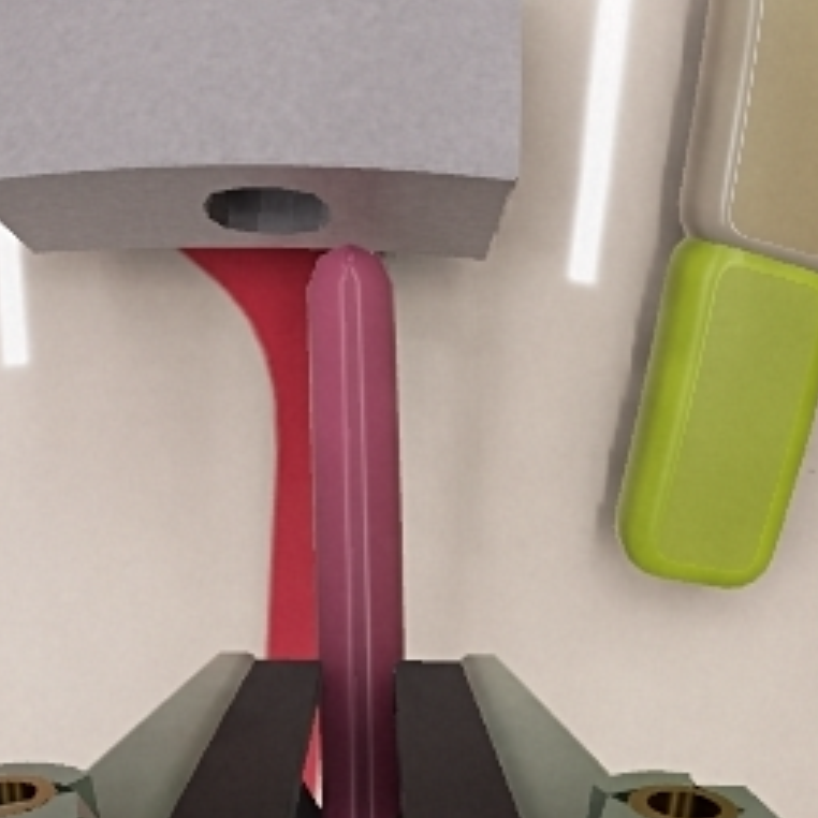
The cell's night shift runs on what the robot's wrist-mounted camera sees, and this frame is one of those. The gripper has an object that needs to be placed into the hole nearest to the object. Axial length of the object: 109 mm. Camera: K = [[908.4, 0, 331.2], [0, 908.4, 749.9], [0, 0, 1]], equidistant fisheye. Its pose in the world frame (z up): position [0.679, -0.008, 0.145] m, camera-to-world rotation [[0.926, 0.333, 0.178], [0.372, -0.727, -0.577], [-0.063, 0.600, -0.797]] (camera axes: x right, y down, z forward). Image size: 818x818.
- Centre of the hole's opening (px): (267, 212)
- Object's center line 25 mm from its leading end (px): (356, 451)
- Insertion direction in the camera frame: [0.06, -0.98, -0.20]
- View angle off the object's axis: 68°
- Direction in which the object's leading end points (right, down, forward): [-0.03, -0.98, -0.17]
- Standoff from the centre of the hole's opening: 5.7 mm
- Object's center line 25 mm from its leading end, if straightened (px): (335, 452)
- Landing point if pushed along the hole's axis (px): (352, 204)
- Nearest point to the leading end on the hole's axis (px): (264, 254)
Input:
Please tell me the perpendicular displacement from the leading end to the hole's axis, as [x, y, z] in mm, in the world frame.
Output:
[-9.3, -4.8, -3.1]
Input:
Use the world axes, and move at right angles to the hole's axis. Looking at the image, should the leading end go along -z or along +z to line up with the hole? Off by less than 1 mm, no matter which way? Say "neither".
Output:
-z
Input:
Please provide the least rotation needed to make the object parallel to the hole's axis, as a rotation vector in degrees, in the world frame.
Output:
[2, -2, -5]
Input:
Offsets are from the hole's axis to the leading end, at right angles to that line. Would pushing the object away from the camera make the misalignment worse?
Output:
No
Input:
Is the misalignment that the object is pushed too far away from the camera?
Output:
No
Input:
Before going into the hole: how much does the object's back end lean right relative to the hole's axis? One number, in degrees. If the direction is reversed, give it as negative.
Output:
5
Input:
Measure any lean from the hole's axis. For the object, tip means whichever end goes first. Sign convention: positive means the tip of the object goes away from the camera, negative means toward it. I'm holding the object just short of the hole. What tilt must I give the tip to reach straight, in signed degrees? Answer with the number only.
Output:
-2
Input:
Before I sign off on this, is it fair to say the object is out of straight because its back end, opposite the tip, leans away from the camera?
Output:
No
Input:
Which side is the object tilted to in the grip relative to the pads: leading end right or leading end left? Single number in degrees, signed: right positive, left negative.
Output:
-2
